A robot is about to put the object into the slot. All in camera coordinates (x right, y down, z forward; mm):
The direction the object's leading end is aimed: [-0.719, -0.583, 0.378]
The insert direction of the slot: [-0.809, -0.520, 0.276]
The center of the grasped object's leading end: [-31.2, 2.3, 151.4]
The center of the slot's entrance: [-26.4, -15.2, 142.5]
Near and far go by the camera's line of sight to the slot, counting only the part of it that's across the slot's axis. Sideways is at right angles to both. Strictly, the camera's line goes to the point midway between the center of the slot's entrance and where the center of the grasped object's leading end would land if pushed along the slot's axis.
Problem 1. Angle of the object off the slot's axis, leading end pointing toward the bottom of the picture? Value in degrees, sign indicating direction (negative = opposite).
-6

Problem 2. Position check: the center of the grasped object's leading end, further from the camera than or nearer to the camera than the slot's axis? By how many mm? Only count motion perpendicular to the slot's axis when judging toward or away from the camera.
Further, 11.4 mm

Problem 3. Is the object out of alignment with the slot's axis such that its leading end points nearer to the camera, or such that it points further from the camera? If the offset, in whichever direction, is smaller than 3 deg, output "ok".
Further

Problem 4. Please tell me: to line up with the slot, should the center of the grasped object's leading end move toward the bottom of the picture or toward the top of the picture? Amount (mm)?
Up, 16.5 mm
